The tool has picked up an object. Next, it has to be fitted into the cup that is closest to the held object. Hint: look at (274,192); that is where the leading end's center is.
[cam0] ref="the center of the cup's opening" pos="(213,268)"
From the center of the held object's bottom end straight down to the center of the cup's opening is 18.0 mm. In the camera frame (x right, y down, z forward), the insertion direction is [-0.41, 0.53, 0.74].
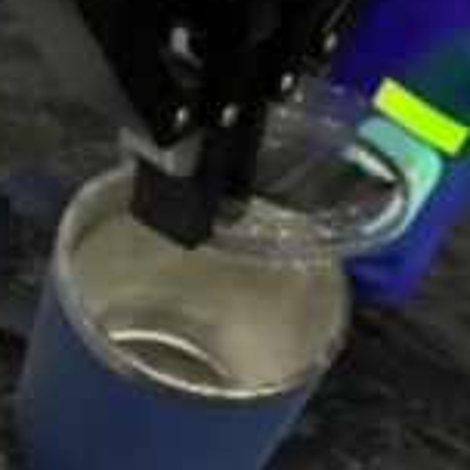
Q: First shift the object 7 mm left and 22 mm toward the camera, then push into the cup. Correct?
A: Not yet. Swing the object's upper end 17 deg right and 11 deg toward the camera, pivoting on its leading end. Then make that move, and guide it straight in.
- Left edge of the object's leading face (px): (143,165)
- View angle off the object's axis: 59 deg
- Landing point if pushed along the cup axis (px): (256,229)
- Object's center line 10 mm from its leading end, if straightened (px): (285,169)
